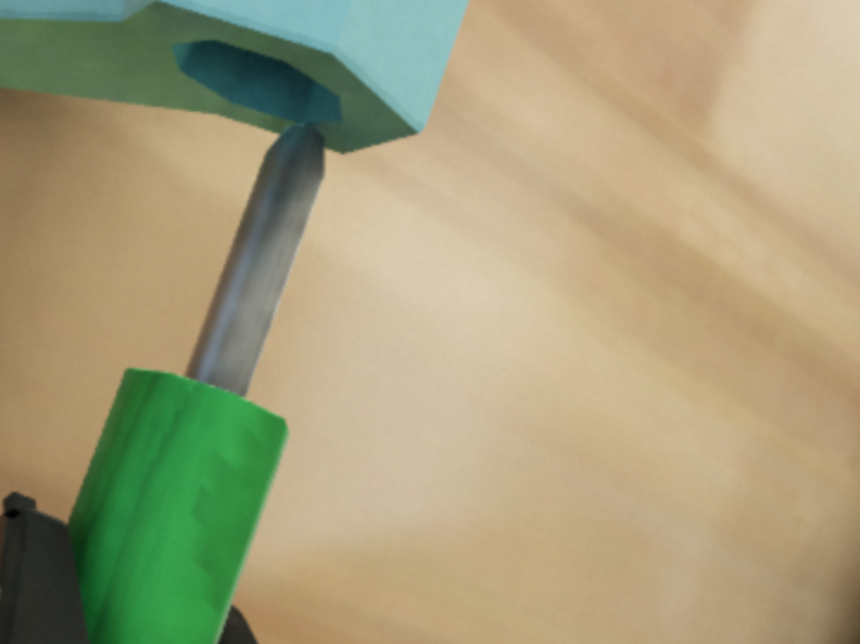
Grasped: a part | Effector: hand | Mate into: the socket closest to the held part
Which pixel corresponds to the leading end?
(307, 130)

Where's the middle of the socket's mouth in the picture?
(257, 83)

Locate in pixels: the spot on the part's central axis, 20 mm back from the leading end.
(224, 359)

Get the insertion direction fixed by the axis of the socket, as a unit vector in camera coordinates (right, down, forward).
[0.32, -0.92, 0.24]

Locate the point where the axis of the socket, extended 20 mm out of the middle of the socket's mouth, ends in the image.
(168, 321)

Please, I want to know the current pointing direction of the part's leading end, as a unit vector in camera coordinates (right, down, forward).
[0.32, -0.91, 0.27]

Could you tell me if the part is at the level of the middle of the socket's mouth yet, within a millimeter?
yes

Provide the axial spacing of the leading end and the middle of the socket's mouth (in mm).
1

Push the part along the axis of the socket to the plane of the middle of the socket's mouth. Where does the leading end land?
(309, 123)

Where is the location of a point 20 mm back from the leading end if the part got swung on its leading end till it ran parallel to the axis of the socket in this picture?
(224, 360)

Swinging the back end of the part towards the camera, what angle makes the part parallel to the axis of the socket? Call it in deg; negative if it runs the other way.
-2

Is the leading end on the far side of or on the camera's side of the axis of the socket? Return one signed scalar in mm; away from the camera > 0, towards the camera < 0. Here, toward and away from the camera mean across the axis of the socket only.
+5

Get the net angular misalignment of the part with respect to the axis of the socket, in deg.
2
